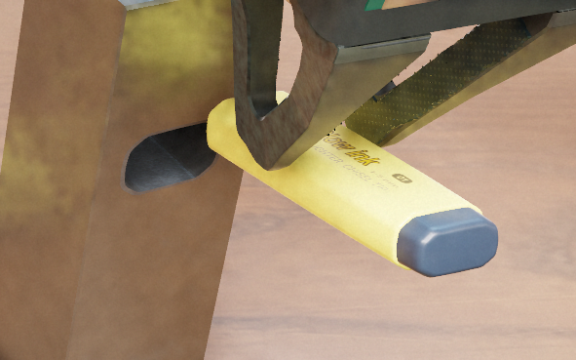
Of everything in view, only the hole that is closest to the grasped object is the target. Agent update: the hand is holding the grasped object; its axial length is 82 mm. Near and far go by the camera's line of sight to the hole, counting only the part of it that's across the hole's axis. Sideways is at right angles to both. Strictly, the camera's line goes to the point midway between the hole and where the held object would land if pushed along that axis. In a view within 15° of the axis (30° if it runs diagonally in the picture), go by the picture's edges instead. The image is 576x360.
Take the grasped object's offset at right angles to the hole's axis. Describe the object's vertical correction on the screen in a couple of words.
Move it down

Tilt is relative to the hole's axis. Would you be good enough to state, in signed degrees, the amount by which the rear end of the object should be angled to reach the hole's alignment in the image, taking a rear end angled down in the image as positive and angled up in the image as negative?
+5.3°

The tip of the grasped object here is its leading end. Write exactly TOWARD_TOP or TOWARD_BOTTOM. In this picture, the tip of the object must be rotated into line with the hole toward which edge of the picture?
TOWARD_TOP

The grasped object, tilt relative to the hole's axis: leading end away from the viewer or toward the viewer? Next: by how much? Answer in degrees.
15.2 degrees away

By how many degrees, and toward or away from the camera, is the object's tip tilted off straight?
15.2 degrees, away from the camera.

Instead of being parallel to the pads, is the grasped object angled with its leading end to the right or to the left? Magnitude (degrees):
0.4 degrees left
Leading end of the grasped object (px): (252, 122)
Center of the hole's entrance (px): (172, 157)
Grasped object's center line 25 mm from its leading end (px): (309, 157)
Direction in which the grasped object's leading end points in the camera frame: [-0.49, -0.35, 0.80]
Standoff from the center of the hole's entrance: 11.5 mm
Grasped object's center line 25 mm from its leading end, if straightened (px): (318, 180)
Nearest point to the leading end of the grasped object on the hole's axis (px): (200, 183)
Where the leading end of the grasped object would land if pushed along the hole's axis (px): (223, 96)
